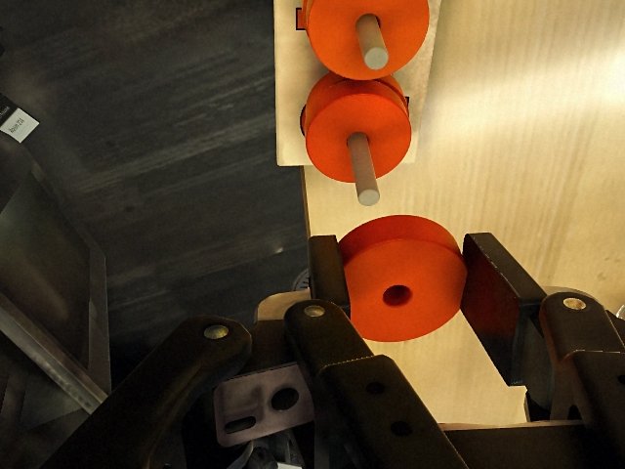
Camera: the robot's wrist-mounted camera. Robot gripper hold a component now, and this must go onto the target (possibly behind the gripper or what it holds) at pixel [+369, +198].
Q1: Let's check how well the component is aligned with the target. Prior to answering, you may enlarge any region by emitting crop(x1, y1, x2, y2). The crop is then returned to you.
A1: crop(290, 140, 530, 380)
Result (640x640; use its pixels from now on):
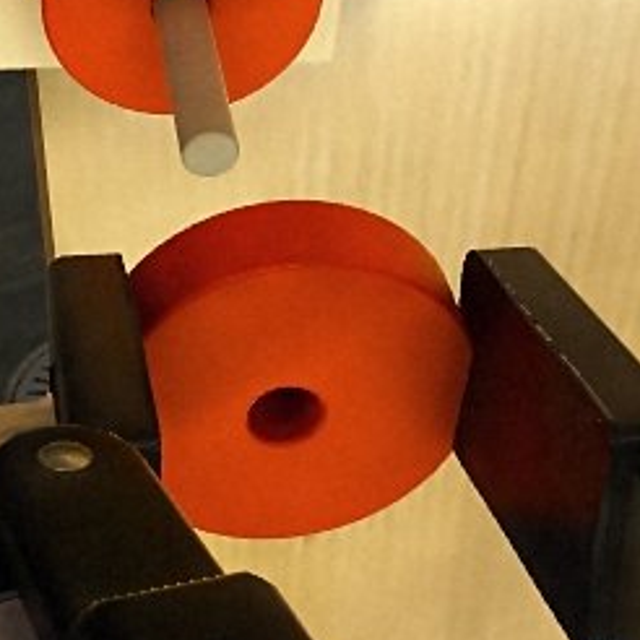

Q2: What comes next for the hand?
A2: Swing the component's back end 4° to the far side, pivoting on its leading end. Move the component 2.3 mm left. Then slide it straight on.
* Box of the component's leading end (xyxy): [94, 197, 453, 471]
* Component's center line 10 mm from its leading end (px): [291, 410]
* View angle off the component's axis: 42°
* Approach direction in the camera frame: [-0.07, -0.67, 0.74]
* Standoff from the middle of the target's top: 31.0 mm
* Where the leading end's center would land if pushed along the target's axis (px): [230, 152]
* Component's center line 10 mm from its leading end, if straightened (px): [290, 416]
